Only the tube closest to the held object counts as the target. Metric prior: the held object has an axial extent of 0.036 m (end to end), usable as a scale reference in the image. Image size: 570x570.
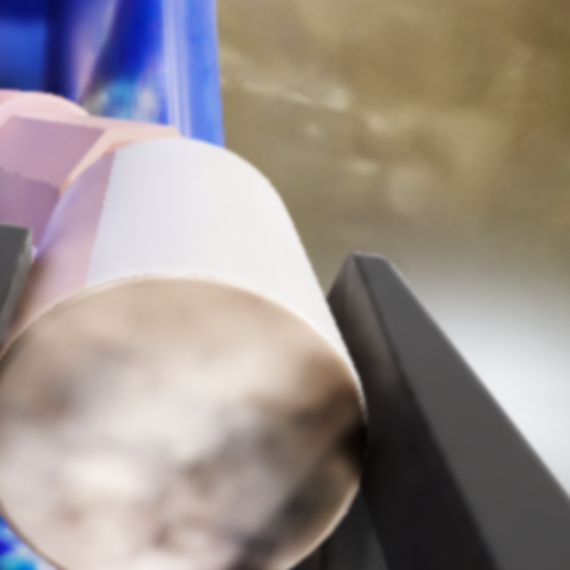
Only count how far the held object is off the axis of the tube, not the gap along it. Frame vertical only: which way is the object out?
Toward the bottom

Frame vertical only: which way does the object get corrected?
Toward the top

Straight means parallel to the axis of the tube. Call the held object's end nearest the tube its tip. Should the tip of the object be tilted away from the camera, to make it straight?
No

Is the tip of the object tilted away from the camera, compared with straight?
Yes

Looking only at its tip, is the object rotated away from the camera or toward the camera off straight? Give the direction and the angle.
Away from the camera, 24°

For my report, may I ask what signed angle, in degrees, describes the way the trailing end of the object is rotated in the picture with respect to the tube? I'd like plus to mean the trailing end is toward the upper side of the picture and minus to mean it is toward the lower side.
-18°
